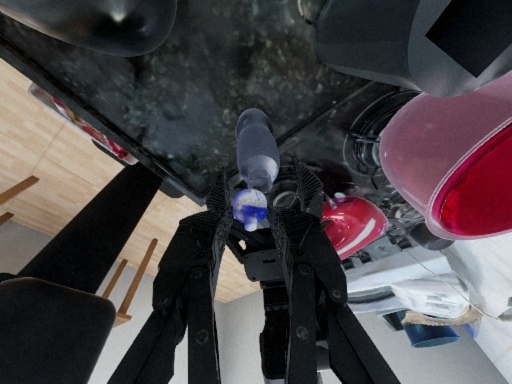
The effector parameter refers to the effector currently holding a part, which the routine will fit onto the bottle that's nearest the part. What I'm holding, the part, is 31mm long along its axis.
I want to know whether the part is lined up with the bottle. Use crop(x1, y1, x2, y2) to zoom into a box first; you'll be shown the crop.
crop(220, 150, 320, 250)
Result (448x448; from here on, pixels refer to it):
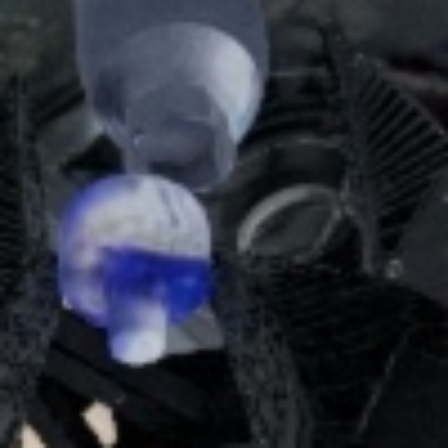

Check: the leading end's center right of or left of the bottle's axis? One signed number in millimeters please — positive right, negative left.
-11

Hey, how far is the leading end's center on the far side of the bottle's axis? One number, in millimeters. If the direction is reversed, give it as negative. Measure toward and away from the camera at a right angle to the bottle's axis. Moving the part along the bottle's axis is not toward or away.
4

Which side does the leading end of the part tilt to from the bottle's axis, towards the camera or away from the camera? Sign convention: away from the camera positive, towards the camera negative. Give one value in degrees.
1
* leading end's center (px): (134, 230)
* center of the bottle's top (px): (178, 158)
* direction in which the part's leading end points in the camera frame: [-0.04, -0.61, 0.79]
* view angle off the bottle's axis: 37°
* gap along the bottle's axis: 18 mm
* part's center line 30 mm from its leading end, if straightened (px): (139, 344)
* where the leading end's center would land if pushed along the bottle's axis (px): (131, 175)
